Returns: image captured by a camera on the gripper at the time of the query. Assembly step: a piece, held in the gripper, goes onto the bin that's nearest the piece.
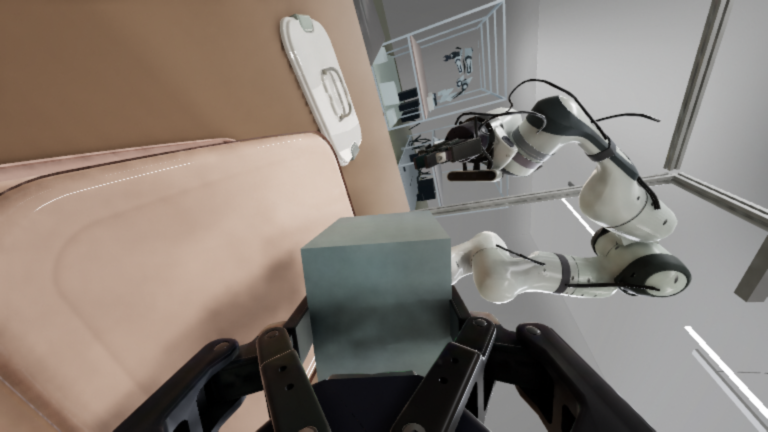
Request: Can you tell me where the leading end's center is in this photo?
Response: [331, 288]
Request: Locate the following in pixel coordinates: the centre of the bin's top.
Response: [296, 254]
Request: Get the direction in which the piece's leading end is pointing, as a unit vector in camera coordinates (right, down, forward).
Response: [-1.00, 0.07, 0.05]
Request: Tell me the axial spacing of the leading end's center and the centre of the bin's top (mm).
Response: 42.1 mm
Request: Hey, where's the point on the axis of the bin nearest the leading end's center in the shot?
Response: [339, 249]
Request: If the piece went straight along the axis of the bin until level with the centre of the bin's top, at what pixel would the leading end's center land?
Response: [283, 290]
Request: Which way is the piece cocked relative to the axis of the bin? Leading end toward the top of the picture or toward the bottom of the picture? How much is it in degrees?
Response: up, 2 degrees
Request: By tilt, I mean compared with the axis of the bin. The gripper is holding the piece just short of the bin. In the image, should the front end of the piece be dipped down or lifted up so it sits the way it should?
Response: down
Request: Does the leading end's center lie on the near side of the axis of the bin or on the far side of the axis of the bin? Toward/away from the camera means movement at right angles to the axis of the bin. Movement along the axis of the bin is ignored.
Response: near side
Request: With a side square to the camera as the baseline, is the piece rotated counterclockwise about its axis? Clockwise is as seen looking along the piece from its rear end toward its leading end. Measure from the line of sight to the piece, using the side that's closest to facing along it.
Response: yes
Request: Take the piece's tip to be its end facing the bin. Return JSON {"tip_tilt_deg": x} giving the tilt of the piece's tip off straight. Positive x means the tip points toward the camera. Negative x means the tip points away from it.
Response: {"tip_tilt_deg": 15}
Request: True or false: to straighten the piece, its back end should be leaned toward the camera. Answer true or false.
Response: true
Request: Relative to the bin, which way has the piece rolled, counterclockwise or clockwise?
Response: clockwise
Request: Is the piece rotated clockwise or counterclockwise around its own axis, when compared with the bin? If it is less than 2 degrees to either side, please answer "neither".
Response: clockwise
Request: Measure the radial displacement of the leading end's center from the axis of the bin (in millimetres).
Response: 32.3 mm
